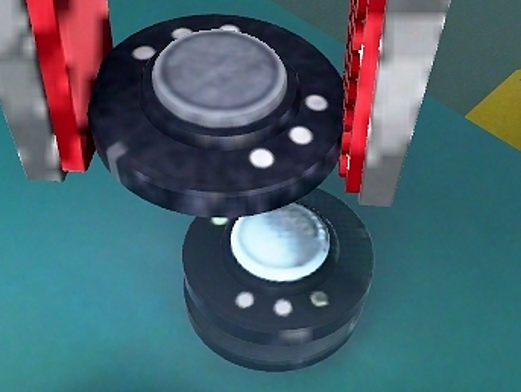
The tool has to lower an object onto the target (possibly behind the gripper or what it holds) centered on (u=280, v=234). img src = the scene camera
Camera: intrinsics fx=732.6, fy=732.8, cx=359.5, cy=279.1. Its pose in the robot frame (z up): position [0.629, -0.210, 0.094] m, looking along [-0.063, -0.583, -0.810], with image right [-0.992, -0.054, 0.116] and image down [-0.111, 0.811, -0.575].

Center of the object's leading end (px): (222, 122)
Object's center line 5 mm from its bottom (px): (221, 96)
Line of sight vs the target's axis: 39°
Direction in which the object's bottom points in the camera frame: [-0.13, 0.55, 0.83]
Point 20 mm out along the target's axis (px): (284, 157)
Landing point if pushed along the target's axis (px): (228, 248)
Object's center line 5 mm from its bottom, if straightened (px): (221, 95)

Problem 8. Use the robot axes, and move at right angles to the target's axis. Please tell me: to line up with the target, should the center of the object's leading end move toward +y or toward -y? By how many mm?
4.4 mm -y

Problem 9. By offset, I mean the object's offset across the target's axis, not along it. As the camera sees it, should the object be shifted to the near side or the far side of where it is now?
the far side

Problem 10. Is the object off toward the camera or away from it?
toward

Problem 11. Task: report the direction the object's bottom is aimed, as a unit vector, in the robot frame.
[0.01, -0.03, -1.00]

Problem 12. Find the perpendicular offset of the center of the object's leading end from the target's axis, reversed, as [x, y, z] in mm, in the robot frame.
[-8.9, -4.4, 0.0]

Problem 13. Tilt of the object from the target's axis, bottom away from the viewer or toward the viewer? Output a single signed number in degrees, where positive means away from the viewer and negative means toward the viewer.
2

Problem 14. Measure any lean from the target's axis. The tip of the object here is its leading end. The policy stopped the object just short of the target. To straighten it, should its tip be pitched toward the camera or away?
Its tip should be pitched toward the camera.
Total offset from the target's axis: 9.9 mm
